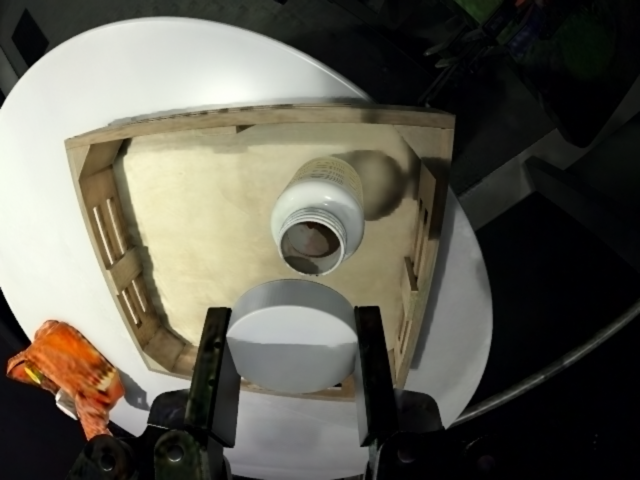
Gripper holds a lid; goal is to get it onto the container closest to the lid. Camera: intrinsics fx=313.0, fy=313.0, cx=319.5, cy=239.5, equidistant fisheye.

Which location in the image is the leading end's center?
(293, 329)
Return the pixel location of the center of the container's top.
(310, 248)
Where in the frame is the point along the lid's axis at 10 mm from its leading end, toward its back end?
(292, 354)
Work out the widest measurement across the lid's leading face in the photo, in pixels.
128 px
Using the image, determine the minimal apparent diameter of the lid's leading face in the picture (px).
89 px
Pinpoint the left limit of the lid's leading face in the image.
(230, 318)
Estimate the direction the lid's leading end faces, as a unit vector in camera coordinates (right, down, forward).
[-0.03, -0.49, 0.87]
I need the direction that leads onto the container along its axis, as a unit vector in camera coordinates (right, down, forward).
[0.11, -0.47, 0.88]
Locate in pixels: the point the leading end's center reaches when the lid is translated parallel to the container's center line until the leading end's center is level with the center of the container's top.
(319, 229)
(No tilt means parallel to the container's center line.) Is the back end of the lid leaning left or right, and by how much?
Right, 8°
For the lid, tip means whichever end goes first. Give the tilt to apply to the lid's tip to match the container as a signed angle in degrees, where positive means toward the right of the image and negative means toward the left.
+8°
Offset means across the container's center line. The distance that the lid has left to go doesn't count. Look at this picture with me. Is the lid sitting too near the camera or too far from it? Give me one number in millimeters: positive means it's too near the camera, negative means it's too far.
+12.3 mm
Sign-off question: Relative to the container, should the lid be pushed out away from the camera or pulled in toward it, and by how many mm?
Out away from the camera, 12.3 mm
